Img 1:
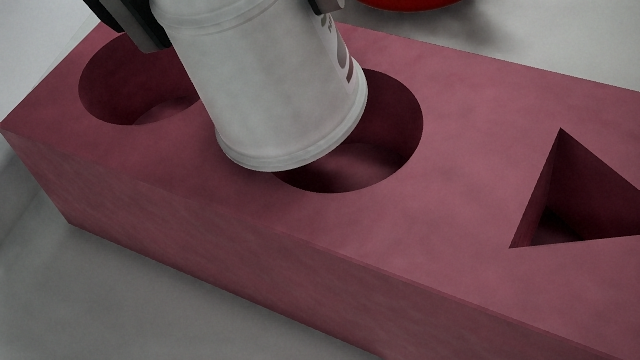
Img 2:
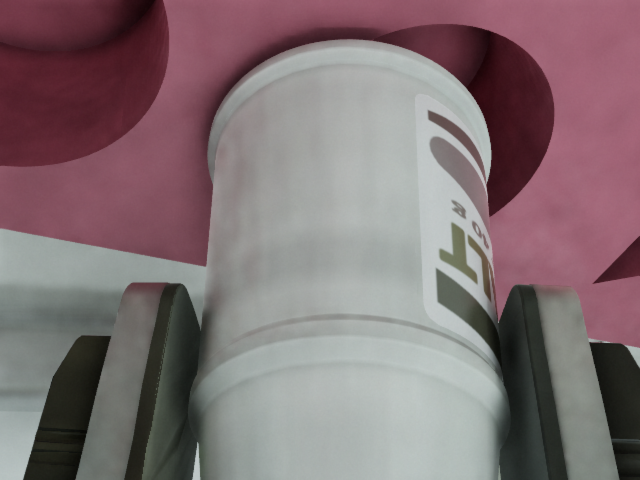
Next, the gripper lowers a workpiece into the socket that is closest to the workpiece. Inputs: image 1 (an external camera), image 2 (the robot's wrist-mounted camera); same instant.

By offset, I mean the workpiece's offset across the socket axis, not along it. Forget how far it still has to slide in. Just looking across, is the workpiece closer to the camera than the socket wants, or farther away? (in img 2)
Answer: closer

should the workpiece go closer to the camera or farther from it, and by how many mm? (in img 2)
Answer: farther from the camera, 6.8 mm

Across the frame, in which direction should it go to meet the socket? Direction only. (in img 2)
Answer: right

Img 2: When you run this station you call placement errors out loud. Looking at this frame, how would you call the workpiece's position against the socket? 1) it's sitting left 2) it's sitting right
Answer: 1

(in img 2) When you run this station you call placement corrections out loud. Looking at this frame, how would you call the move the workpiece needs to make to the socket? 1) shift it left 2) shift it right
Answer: 2

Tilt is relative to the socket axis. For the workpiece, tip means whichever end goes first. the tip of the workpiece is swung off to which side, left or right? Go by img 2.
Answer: right

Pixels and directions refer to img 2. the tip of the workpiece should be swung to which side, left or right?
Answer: left
